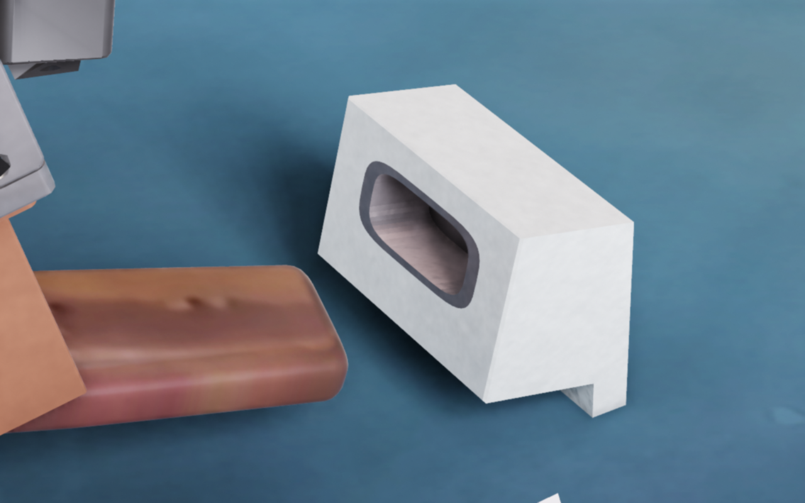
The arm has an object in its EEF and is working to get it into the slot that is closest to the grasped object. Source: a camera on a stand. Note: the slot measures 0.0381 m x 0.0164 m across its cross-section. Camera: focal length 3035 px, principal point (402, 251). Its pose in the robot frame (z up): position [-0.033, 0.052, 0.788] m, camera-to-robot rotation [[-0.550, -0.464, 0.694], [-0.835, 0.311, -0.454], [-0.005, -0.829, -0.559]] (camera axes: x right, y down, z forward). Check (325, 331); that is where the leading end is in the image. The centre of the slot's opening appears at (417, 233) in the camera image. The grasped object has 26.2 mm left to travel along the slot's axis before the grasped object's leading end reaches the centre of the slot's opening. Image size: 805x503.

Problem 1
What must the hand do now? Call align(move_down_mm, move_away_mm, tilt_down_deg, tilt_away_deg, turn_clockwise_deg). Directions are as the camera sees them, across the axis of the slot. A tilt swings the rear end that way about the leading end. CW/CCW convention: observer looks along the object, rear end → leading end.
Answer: align(-18.4, -3.1, 5, -10, -11)

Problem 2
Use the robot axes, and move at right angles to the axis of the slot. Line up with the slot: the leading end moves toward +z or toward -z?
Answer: +z

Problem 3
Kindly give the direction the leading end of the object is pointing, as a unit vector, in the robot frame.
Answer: [-0.20, -0.96, -0.19]

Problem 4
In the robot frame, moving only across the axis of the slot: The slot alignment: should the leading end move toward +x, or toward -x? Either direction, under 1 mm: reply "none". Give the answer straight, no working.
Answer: +x

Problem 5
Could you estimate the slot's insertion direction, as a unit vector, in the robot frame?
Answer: [0.00, -0.98, -0.22]
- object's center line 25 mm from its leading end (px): (219, 337)
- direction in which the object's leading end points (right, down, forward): [0.91, -0.05, 0.41]
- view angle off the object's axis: 68°
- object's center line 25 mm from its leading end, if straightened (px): (229, 346)
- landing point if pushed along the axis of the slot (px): (422, 315)
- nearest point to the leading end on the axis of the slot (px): (320, 247)
